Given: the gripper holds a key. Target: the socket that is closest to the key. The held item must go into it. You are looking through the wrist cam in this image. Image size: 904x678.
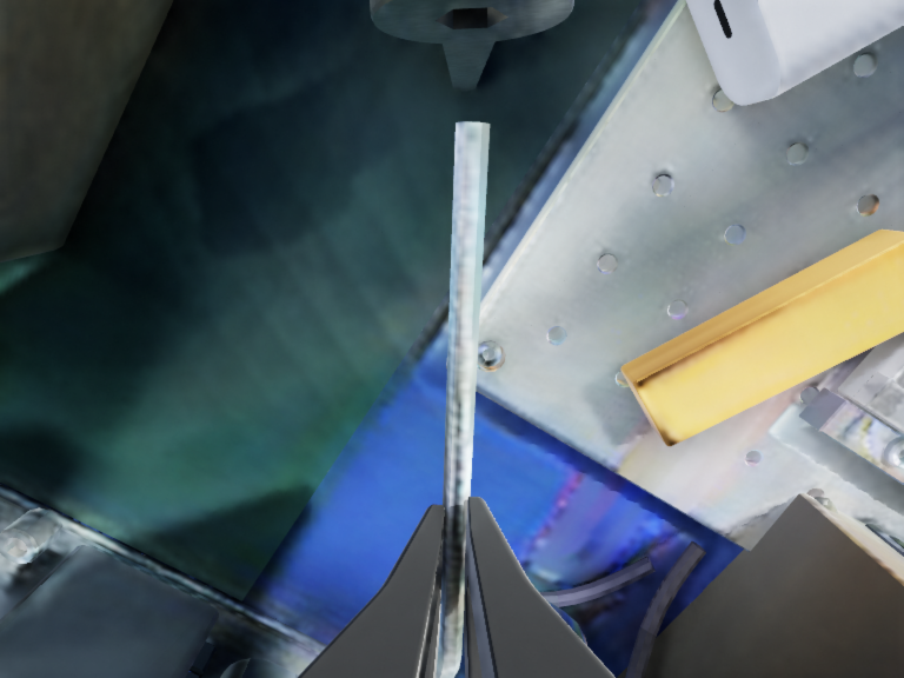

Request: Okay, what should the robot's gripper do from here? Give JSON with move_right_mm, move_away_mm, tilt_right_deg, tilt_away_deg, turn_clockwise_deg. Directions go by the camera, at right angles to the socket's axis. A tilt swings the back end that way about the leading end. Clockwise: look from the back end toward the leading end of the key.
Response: {"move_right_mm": 0.2, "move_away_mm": -0.4, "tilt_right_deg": 4, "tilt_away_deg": -2, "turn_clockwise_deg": 0}
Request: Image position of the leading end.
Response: (472,123)
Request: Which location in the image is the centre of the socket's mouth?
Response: (471,19)
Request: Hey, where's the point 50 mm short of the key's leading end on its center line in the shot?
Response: (460,402)
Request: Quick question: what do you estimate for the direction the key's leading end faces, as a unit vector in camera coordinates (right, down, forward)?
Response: [0.04, -0.95, -0.32]
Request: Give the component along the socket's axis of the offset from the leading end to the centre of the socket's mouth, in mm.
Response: 14.9 mm
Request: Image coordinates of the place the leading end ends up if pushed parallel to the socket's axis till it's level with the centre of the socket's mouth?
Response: (470,19)
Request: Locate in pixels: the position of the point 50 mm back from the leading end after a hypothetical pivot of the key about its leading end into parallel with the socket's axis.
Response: (480,406)
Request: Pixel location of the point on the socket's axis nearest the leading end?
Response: (474,122)
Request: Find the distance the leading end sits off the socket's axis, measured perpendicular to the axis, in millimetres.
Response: 0.5 mm
